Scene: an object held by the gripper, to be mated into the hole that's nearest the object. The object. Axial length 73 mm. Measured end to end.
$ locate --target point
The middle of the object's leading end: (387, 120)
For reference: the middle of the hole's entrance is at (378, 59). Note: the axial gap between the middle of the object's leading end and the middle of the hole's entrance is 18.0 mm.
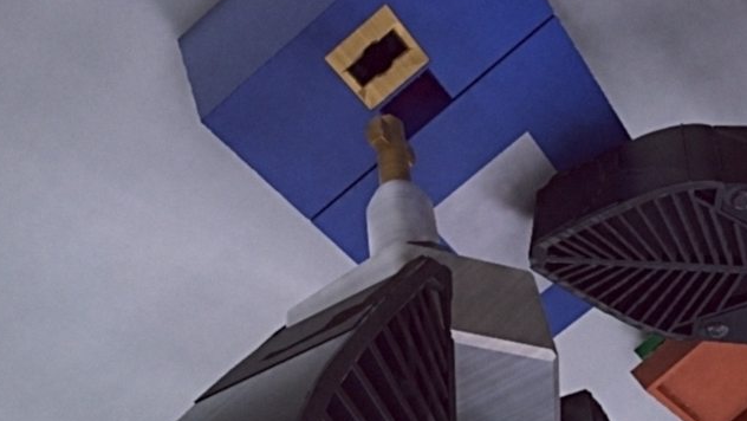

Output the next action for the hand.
Swing the object's back end 14° to the right and 8° toward the top of the picture, pivoting on its leading end. Shift the object 3.7 mm to the right and 5.9 mm toward the top of the picture. Then slide it straight in.
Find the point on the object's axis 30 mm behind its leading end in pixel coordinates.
(400, 215)
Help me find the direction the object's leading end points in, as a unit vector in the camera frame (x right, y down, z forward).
[-0.05, -0.65, 0.76]
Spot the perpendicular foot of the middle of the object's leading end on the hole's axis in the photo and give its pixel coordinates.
(405, 91)
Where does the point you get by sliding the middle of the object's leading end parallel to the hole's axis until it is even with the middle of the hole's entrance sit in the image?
(362, 86)
